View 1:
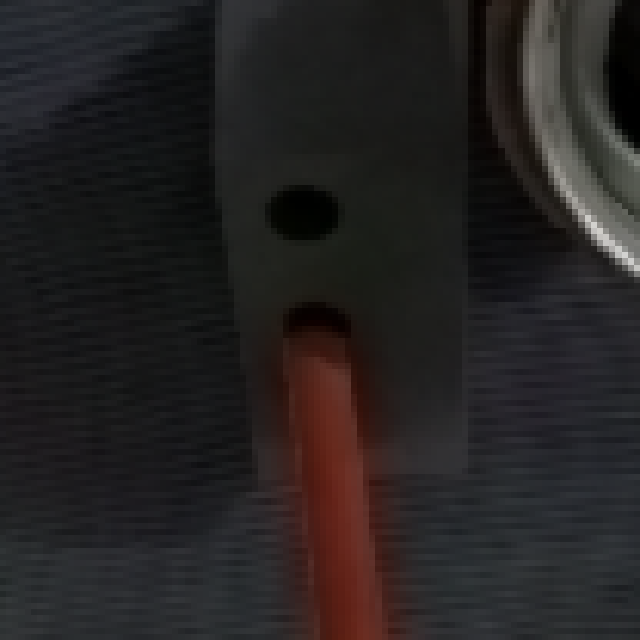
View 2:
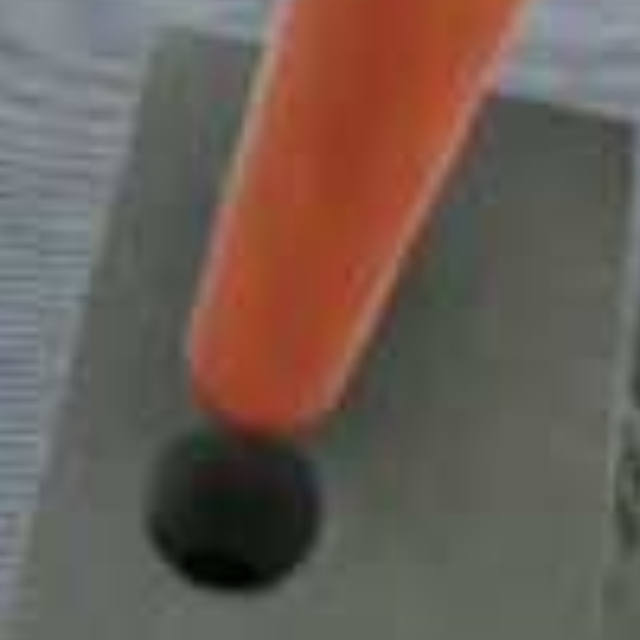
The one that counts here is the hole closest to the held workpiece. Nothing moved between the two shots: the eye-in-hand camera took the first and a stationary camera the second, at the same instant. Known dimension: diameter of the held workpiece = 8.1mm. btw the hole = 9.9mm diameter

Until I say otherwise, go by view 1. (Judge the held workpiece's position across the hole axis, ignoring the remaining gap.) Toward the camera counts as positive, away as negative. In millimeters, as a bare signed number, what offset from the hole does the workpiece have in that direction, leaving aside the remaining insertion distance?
4.4
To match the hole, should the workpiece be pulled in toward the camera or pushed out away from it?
Pushed out
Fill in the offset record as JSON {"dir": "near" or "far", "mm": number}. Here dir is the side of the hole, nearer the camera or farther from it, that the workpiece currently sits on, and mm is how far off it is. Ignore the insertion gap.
{"dir": "near", "mm": 4.4}
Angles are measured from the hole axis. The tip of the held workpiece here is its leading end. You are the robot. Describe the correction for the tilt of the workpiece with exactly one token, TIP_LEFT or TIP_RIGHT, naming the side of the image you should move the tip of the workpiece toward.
TIP_RIGHT
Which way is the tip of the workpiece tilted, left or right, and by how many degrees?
Left, 4.7 degrees
